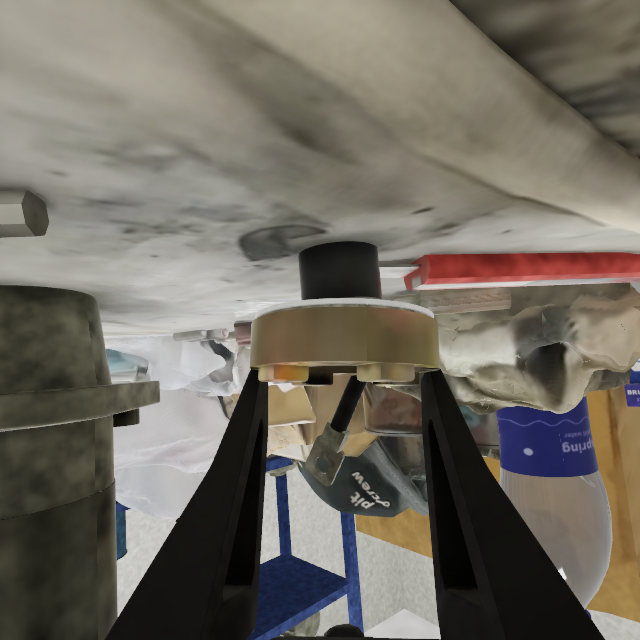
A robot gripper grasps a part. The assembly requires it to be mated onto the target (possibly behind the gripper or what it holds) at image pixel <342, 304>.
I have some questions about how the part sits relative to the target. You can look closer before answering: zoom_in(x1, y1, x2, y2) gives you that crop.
zoom_in(190, 240, 510, 560)
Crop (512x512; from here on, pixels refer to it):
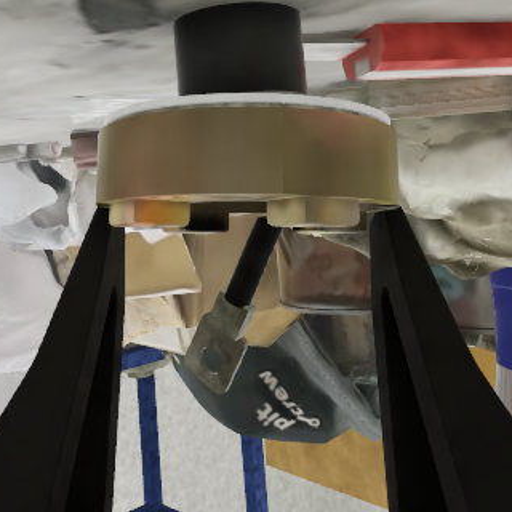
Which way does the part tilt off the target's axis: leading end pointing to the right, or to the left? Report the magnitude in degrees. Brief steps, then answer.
Leading end at (245,126)
50 mm back along its center line: (246,412)
If it were straight, that would be at (269,405)
The difference has a component of 23.3 px to the left
At about 5.73 px/mm, that's 23.3 / 5.73 = 4.1 mm
Its tail end leans asin(4.1 / 50) = 5° that way, so its leading end points to the right
So: Right, 5°
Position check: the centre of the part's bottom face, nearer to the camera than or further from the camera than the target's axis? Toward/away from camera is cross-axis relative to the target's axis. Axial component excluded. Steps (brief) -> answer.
Leading end at (245,126), target at (243,102)
Gap along the axis ≈ 6.0 mm
Pushed straight on, it lands at (243,95)
Its miss has a component of 7.7 px nearer to the camera
Scale that way ≈ 0.79 px/mm
Offset = 7.7 / 0.79 = 9.7 mm
So: Nearer
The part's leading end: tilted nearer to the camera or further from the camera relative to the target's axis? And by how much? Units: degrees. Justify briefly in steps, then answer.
If it were straight, the part would be seen about 84° from end-on
It's seen about 79° from end-on
Its tail end leans 84 - 79 = 5° nearer to the camera, so its leading end points further from the camera
So: Further, 5°
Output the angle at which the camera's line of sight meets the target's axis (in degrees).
82°
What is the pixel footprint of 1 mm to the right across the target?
5.0
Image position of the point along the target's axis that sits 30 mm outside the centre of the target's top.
(256,253)
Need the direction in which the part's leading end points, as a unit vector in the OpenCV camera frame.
[0.01, -0.98, 0.19]
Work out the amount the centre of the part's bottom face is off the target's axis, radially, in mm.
9.7 mm
